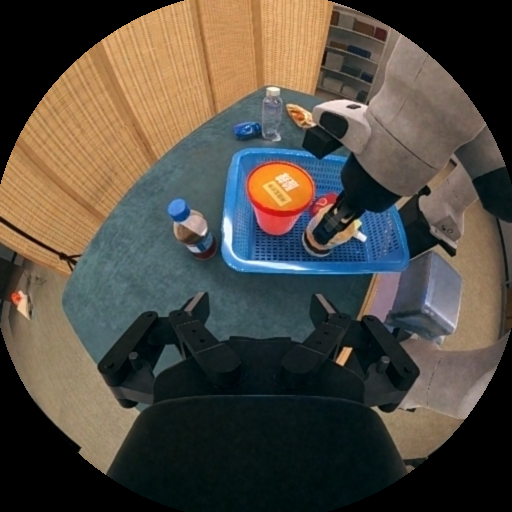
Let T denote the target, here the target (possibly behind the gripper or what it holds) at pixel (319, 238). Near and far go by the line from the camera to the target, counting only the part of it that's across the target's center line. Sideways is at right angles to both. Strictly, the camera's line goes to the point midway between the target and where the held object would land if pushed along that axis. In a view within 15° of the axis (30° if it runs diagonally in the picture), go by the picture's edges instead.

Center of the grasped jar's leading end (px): (321, 234)
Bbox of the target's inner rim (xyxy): [304, 224, 334, 253]
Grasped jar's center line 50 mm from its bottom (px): (333, 225)
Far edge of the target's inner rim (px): (327, 227)
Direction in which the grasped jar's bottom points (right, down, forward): [-0.11, 0.18, 0.98]
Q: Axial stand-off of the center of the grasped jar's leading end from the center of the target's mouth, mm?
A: Unclear at this size: about 0 to 22 mm. A closer look would help.
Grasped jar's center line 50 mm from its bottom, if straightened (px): (329, 221)
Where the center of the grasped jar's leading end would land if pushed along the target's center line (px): (318, 237)
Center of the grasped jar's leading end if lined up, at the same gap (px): (322, 235)
